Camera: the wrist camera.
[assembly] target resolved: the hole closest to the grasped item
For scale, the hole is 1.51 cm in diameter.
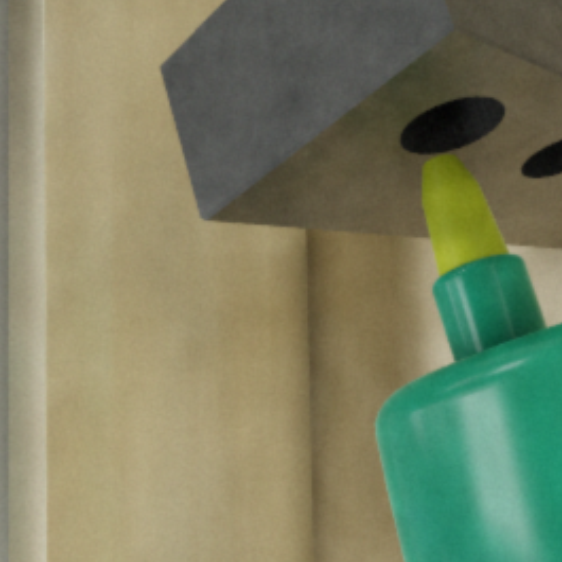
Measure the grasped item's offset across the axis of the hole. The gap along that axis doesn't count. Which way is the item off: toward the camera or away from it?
Away from the camera, 5 mm.
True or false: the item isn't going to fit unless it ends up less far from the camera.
True
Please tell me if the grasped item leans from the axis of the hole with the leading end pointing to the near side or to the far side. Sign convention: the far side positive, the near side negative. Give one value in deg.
-3
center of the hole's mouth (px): (452, 126)
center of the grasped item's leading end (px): (439, 160)
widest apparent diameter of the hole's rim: 110 px
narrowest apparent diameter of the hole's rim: 47 px
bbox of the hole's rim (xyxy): [399, 96, 504, 154]
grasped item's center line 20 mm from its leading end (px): (483, 292)
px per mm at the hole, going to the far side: 3.2
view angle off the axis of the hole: 65°
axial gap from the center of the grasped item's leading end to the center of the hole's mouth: 2 mm
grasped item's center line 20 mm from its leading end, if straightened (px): (483, 290)
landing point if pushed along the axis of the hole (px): (435, 148)
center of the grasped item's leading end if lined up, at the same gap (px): (457, 139)
